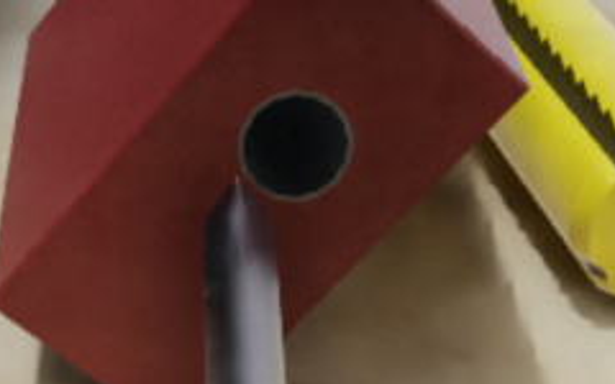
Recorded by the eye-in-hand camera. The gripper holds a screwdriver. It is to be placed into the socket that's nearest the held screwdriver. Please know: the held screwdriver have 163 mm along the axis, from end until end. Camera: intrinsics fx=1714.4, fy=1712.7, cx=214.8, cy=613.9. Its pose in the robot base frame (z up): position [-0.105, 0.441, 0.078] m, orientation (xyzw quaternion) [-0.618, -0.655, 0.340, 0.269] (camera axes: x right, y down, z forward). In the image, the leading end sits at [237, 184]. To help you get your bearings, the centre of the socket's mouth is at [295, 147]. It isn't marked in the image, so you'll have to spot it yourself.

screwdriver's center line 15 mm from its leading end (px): [241, 303]
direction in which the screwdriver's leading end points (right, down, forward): [-0.01, -0.68, 0.74]
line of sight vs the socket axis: 24 degrees
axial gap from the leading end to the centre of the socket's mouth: 10.5 mm
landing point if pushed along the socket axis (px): [231, 123]
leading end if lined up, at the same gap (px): [305, 209]
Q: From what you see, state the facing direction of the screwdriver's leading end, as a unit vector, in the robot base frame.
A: [-0.99, -0.09, 0.07]
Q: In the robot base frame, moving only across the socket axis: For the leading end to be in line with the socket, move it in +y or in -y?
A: +y
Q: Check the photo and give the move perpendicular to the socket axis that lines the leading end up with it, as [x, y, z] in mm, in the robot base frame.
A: [-0.5, 4.6, -2.2]
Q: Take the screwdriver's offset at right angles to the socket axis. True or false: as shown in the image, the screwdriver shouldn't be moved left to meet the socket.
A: True
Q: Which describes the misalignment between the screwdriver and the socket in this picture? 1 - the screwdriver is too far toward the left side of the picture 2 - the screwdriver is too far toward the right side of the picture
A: 1
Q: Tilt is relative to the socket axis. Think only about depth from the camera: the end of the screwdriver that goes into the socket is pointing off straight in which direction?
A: Toward the camera
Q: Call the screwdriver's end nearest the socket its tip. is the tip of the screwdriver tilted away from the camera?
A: no
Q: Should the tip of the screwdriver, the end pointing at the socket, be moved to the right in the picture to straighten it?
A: No
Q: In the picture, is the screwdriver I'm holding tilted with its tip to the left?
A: No
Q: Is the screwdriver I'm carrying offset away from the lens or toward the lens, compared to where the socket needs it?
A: It's offset toward the lens.
